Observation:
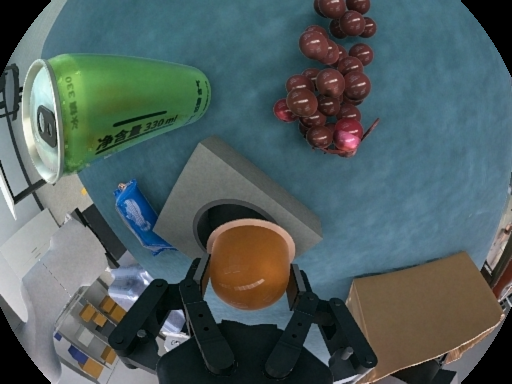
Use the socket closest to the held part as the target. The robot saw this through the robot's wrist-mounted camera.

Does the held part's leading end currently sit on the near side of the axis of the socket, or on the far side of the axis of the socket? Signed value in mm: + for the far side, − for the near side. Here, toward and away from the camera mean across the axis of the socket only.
-8
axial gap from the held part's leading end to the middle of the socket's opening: 19 mm
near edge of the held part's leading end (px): (263, 219)
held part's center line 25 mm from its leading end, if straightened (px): (245, 274)
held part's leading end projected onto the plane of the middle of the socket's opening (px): (254, 239)
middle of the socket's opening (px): (236, 239)
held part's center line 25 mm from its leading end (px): (249, 275)
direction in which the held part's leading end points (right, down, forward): [0.02, -0.49, 0.87]
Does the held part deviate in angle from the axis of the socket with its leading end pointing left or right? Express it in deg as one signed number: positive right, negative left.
-8.6
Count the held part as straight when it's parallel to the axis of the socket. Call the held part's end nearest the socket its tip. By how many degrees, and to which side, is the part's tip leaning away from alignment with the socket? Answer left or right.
8.6 degrees, left
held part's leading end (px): (250, 253)
